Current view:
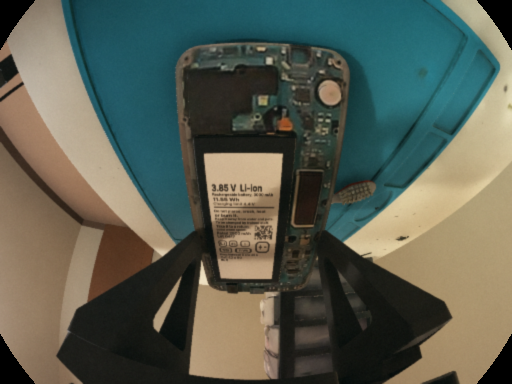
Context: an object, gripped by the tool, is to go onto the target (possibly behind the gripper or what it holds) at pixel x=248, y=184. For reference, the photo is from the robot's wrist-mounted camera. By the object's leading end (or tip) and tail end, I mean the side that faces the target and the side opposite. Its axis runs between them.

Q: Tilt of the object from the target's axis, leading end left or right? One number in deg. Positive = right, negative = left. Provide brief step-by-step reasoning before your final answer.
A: Leading end at (261, 205)
10 mm back along its center line: (261, 218)
If it were straight, that would be at (260, 224)
The difference has a component of 0.4 px right
At about 2.23 px/mm, that's 0.4 / 2.23 = 0.2 mm
Its tail end leans asin(0.2 / 10) = 1° that way, so its leading end points left
Final answer: -1
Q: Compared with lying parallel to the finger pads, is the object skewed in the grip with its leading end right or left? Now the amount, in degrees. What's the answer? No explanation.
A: 0°
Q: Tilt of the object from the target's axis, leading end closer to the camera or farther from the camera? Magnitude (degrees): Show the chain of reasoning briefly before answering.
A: If it were straight, the object would be seen about 61° from end-on
It's seen about 33° from end-on
Its tail end leans 61 - 33 = 28° closer to the camera, so its leading end points farther from the camera
Final answer: 28° farther
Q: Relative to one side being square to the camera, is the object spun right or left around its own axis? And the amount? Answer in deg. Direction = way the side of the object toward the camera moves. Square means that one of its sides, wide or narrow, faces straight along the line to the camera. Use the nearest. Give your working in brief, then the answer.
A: Across its leading end, its midline runs from (191, 205) to (329, 205)
Square to the camera, that would run from (191, 209) to (330, 201)
So it's rolled about 4° right
Final answer: 4° right
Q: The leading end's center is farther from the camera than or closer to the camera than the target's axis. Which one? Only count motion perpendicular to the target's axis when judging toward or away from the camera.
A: closer
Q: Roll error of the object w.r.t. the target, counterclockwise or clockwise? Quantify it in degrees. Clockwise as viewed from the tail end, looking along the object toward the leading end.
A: 6° counterclockwise
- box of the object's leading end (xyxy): [176, 49, 349, 288]
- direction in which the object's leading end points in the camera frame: [-0.01, -0.48, 0.87]
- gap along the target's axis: 37.0 mm
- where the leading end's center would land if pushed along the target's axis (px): (261, 150)
